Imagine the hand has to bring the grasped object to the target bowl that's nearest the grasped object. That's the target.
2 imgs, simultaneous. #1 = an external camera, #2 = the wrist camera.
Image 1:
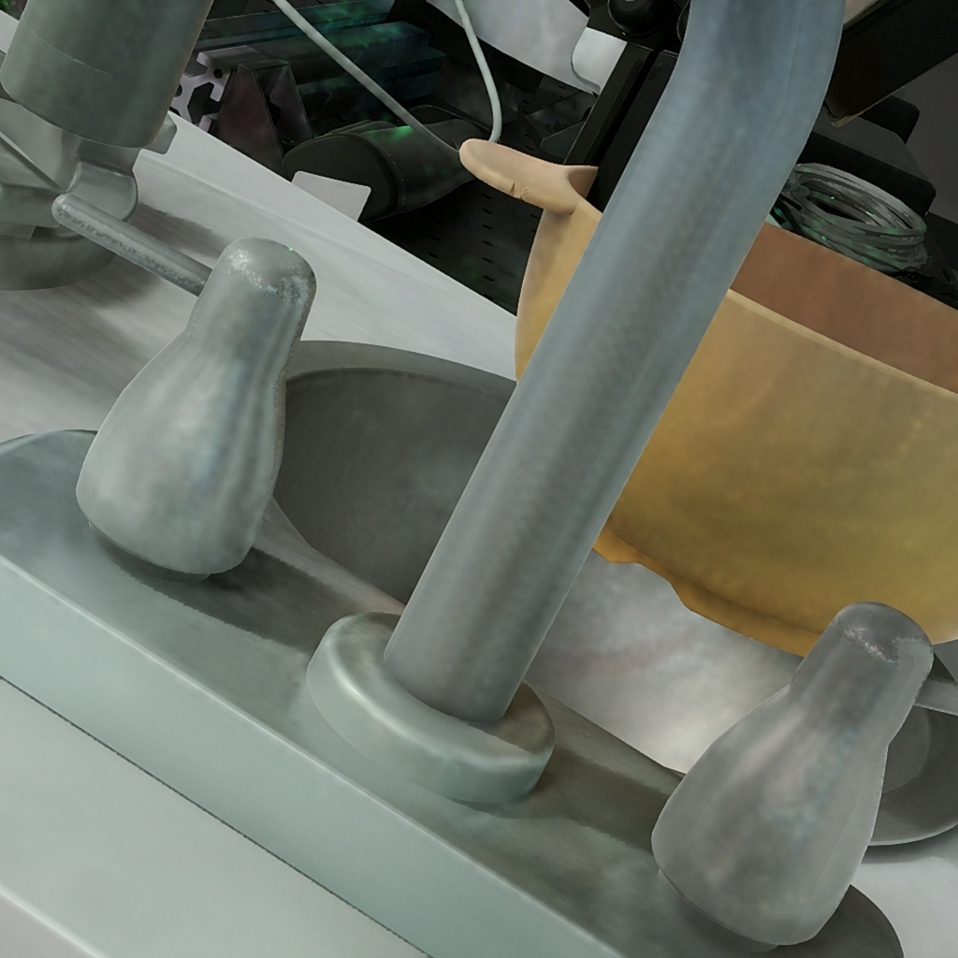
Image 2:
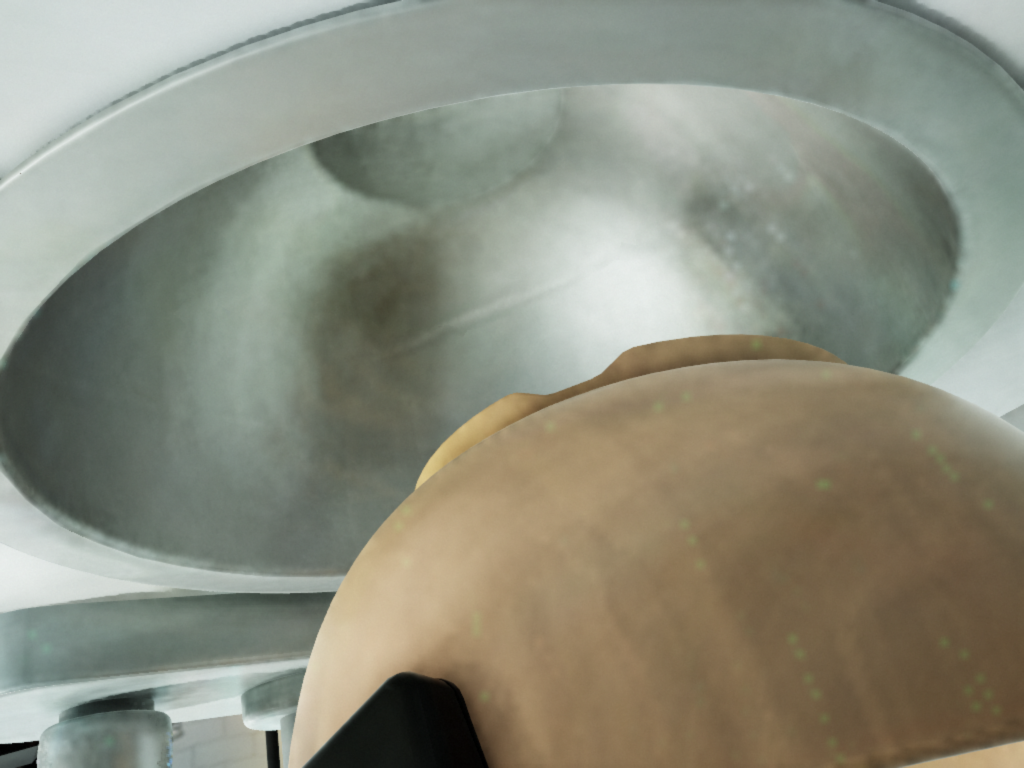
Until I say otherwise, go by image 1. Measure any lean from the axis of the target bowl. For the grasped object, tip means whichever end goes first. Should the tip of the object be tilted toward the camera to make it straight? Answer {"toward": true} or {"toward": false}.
{"toward": false}

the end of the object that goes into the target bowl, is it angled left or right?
right

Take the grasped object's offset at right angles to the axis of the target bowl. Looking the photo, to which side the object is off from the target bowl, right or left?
Right

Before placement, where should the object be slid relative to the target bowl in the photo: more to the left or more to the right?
It should be slid more to the left.
